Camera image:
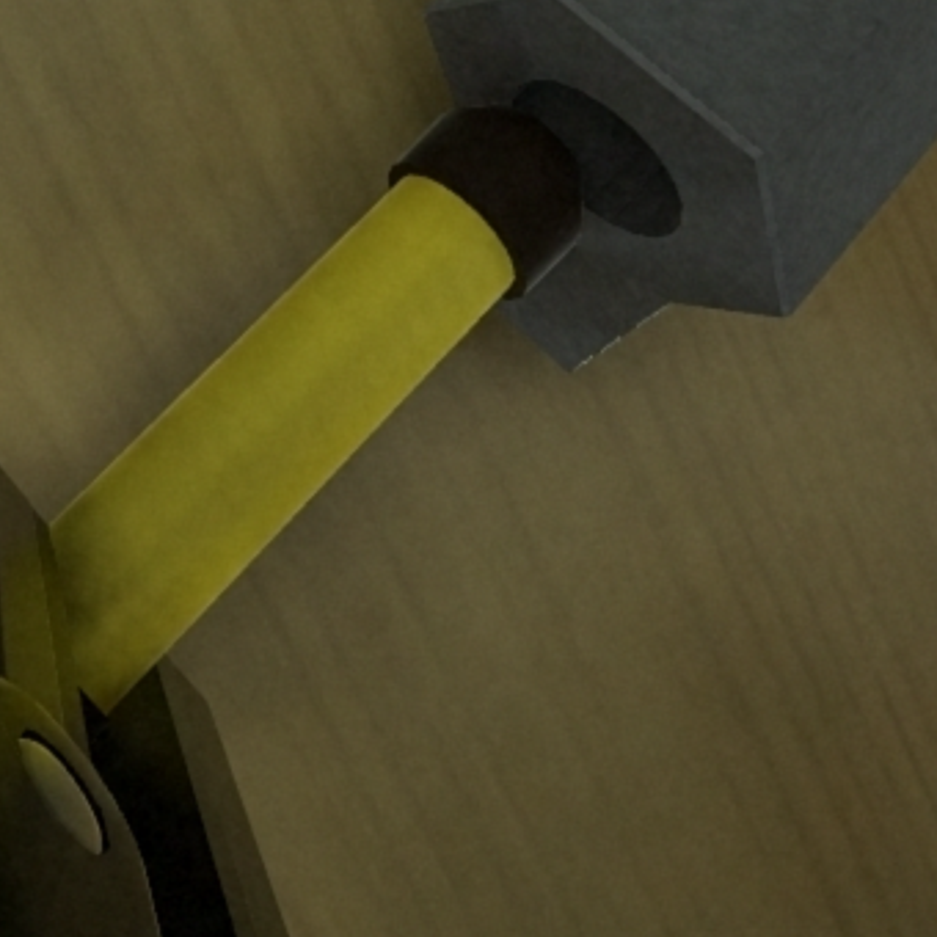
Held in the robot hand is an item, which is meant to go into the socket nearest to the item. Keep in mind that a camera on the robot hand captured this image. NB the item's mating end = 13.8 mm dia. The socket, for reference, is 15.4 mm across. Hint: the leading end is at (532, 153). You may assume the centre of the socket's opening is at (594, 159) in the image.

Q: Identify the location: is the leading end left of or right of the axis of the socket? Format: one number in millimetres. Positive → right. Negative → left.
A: -3.7

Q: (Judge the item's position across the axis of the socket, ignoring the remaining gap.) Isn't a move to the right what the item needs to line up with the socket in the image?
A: Yes

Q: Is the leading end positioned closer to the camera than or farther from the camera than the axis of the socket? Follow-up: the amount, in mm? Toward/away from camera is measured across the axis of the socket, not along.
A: farther, 3.9 mm

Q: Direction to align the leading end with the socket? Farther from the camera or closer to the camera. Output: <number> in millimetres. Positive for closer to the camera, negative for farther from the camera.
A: 3.9

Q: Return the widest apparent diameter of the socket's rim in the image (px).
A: 212 px

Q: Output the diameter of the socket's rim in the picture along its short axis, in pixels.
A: 92 px

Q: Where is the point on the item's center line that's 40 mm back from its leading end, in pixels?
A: (154, 539)

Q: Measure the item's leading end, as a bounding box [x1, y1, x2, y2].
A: [473, 93, 595, 212]

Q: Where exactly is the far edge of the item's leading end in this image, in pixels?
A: (511, 177)

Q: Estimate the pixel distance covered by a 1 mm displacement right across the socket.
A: 13.7

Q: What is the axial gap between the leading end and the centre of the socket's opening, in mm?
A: 1.3 mm

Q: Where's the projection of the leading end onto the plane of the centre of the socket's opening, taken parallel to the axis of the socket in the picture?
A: (543, 142)
